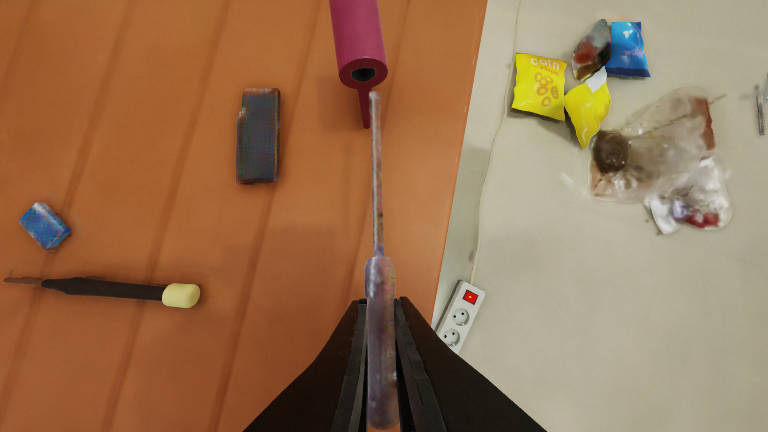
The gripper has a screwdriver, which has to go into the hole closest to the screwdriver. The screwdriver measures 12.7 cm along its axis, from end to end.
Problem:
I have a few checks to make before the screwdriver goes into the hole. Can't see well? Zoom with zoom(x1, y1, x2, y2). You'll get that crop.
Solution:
zoom(320, 30, 440, 150)
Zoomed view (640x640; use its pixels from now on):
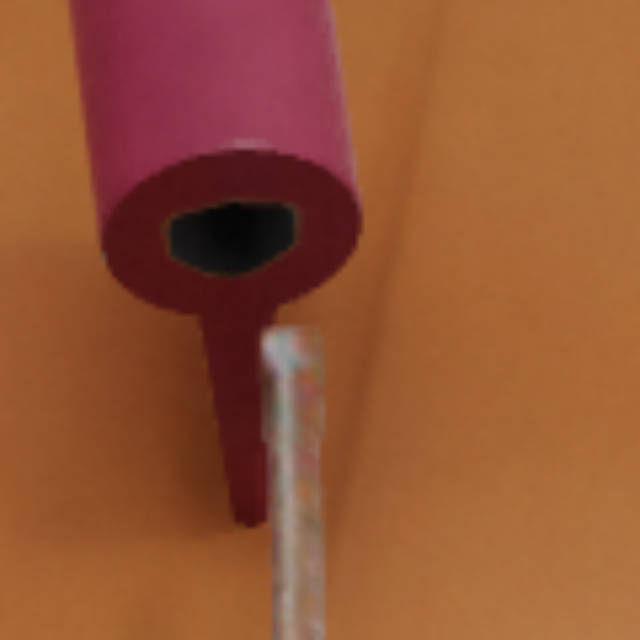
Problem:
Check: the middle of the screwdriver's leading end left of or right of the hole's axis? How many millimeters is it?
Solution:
Right, 3.7 mm
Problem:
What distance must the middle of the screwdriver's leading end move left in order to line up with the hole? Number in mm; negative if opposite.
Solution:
3.7
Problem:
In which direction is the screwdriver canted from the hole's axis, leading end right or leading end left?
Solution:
Right
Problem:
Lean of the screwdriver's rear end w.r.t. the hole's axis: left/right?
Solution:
Left
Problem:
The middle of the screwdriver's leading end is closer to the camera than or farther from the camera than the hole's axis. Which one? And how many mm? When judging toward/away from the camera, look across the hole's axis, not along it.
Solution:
Farther, 3.1 mm
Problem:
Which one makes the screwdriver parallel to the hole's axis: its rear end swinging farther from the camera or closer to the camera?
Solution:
Farther
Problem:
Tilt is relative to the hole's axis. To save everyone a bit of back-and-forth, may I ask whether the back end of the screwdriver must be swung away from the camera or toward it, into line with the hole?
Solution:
Away
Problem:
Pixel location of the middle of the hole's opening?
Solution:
x=233, y=240
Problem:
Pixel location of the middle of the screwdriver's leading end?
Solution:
x=290, y=333
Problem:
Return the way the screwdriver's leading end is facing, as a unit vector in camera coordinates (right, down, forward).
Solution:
[-0.03, -0.97, 0.24]
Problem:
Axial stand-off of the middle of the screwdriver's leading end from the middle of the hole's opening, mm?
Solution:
6.8 mm
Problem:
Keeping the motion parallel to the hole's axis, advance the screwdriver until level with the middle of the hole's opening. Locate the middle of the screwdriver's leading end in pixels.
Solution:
x=280, y=257
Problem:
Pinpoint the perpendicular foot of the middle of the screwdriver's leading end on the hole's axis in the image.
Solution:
x=243, y=319
